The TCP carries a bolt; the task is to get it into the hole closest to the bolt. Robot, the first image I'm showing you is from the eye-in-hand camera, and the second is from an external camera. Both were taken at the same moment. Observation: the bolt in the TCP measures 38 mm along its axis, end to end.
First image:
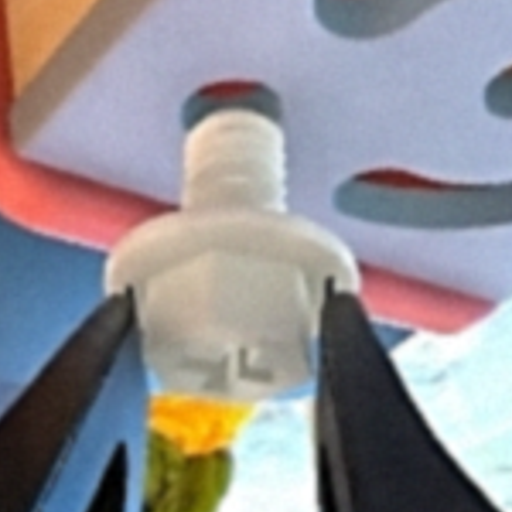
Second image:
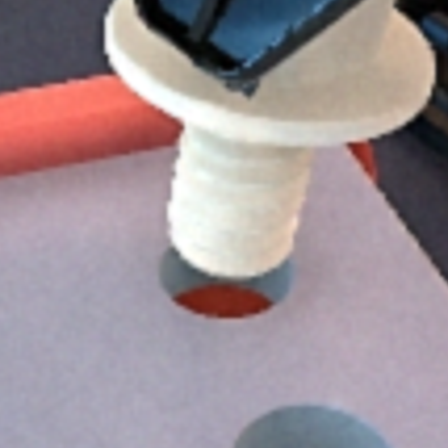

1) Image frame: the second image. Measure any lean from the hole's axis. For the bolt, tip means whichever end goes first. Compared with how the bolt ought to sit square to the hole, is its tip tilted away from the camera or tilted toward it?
Toward it
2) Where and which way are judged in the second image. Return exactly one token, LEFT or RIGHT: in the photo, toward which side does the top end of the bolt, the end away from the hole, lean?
RIGHT
